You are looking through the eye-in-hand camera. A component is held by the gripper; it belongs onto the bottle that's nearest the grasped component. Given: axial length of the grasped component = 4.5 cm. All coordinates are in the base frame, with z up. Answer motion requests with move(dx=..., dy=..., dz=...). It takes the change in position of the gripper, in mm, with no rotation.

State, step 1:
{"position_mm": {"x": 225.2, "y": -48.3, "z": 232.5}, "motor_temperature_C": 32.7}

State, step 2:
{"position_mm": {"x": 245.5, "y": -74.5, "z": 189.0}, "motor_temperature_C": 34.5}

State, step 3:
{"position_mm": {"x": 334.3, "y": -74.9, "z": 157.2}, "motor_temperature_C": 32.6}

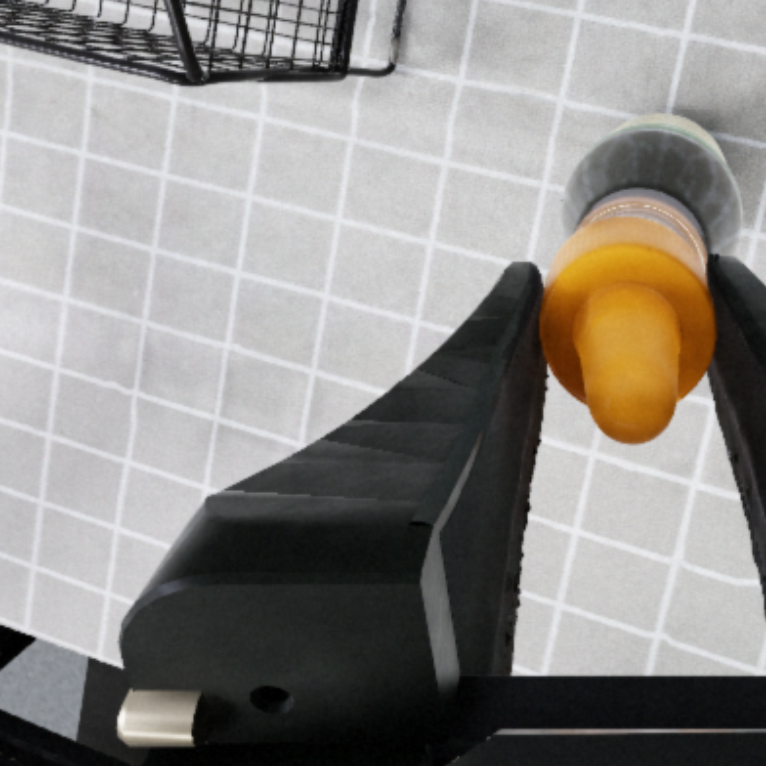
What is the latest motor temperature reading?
32.6 C

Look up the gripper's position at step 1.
{"x": 225.2, "y": -48.3, "z": 232.5}
